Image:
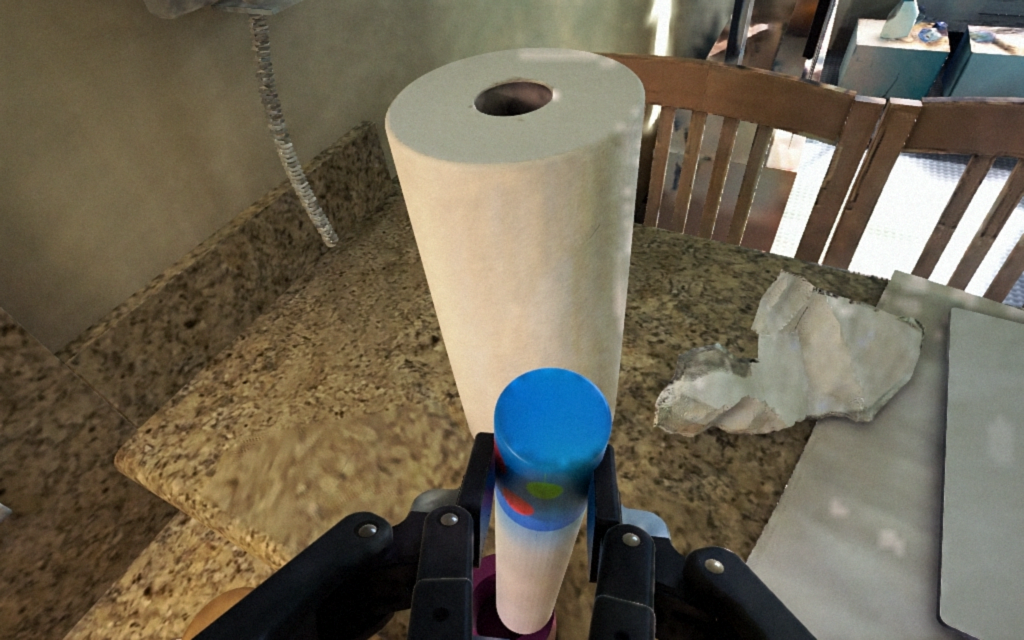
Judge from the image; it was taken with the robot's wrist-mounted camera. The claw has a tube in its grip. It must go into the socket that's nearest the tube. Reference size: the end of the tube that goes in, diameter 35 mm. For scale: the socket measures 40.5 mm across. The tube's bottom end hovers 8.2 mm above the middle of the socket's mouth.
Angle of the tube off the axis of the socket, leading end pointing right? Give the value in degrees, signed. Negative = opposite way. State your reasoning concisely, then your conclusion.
Leading end at (524, 602)
50 mm back along its center line: (526, 579)
If it were straight, that would be at (518, 574)
The difference has a component of 6.5 px right
At about 1.89 px/mm, that's 6.5 / 1.89 = 3.4 mm
Its upper end leans asin(3.4 / 50) = 4° that way, so its leading end points left
Answer: -4
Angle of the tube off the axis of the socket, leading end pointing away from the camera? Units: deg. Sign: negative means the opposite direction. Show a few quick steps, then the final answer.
Leading end at (524, 602)
50 mm back along its center line: (526, 579)
If it were straight, that would be at (518, 574)
The difference has a component of 7.3 px towards the camera
At about 1.97 px/mm, that's 7.3 / 1.97 = 3.7 mm
Its upper end leans asin(3.7 / 50) = 4° that way, so its leading end points away from the camera
Answer: 4
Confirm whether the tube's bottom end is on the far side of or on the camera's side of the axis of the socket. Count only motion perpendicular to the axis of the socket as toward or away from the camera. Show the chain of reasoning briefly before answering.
Leading end at (524, 602), socket at (501, 606)
Gap along the axis ≈ 8.2 mm
Pushed straight in, it lands at (525, 606)
Its miss has a component of 7.7 px towards the camera
Scale that way ≈ 1.76 px/mm
Offset = 7.7 / 1.76 = 4.4 mm
Answer: Camera's side
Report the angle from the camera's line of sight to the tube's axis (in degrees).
13
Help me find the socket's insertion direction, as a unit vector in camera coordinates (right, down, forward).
[0.08, 0.68, 0.72]
